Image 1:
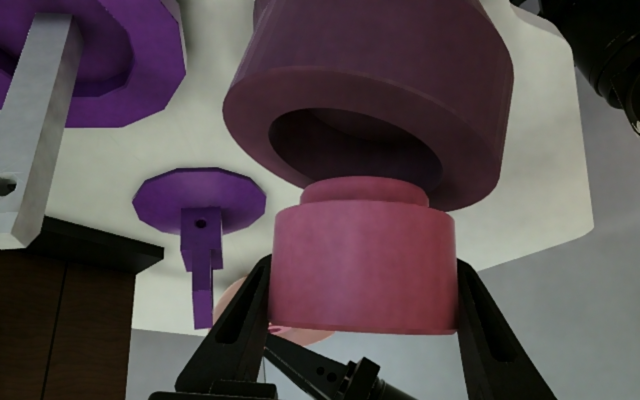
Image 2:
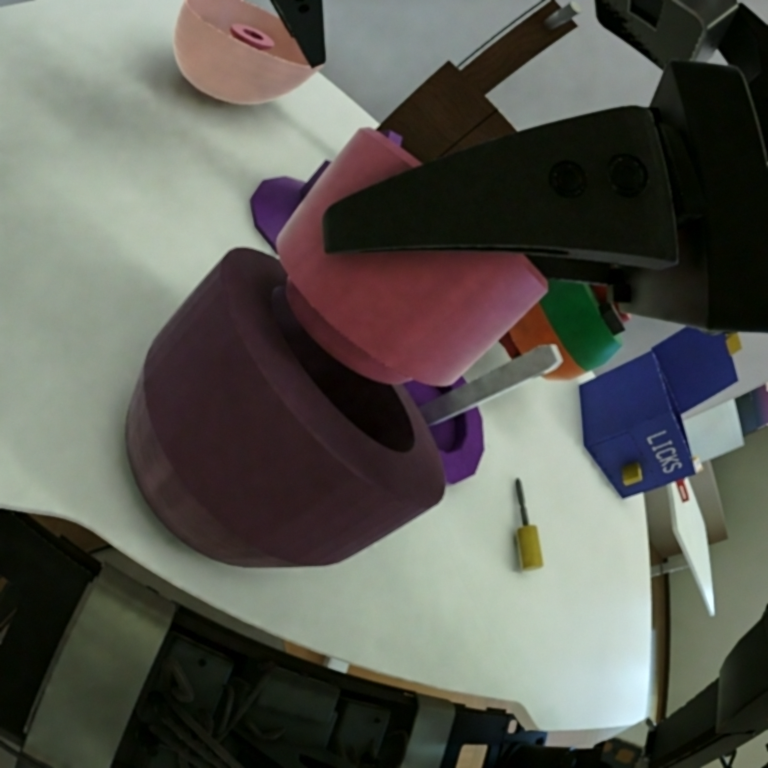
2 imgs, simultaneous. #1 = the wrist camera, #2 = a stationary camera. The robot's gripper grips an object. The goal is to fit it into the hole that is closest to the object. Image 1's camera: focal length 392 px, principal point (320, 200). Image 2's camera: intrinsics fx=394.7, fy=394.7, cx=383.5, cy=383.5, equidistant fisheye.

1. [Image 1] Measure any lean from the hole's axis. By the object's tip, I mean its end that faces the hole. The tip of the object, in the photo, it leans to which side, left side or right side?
left
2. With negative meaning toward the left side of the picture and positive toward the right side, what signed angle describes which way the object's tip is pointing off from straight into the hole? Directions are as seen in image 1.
-14°
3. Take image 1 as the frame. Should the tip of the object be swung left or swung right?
It should be swung right.
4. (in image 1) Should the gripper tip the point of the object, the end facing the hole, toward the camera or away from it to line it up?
Away from it
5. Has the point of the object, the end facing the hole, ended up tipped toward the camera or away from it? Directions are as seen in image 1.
Toward the camera
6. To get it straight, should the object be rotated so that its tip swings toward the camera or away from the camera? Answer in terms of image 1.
Away from the camera
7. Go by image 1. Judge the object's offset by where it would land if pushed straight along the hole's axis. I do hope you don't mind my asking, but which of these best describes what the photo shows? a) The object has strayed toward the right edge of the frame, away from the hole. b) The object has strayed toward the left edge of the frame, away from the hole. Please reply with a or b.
a
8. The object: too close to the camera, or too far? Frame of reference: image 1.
Too far
